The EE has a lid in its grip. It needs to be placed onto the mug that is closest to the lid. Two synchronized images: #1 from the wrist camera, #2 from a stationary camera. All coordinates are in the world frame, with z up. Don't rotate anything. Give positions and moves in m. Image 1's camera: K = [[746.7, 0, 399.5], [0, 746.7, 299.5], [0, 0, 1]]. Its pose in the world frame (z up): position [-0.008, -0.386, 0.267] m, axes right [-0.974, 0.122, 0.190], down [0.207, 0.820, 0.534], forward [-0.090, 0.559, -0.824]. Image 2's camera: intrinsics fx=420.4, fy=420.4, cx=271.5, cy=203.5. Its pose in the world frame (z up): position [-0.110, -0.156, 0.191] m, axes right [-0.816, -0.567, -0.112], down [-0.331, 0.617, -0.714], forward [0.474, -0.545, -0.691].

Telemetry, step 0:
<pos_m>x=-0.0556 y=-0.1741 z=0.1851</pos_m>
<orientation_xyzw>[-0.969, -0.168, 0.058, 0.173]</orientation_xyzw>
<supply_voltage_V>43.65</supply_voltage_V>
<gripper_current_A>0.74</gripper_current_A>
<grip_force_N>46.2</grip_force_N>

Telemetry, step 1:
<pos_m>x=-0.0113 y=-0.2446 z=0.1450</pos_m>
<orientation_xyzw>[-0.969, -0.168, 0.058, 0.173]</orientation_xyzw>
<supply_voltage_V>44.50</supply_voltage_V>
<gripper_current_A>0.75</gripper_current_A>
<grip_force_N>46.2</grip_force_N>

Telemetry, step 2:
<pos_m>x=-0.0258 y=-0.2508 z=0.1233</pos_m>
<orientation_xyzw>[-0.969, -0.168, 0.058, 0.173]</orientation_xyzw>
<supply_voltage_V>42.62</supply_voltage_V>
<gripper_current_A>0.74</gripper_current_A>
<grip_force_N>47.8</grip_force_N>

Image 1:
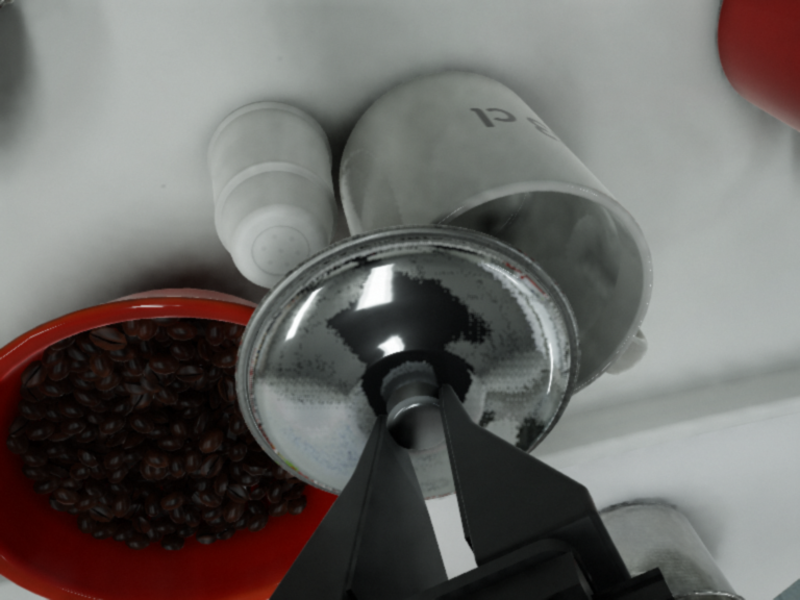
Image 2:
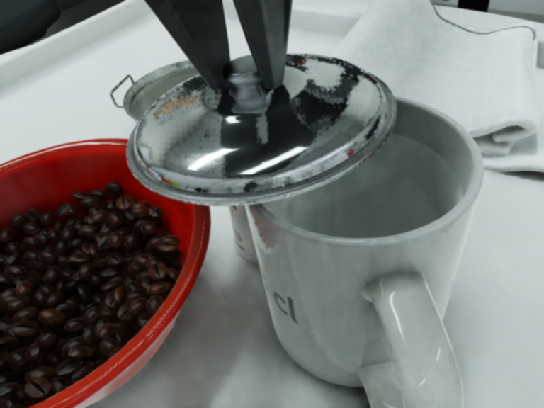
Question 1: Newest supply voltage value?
42.62 V
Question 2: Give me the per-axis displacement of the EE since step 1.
x=-0.0145 y=-0.0062 z=-0.0217
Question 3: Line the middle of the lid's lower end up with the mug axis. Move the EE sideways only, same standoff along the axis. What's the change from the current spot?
x=-0.0346 y=-0.0077 z=0.0000
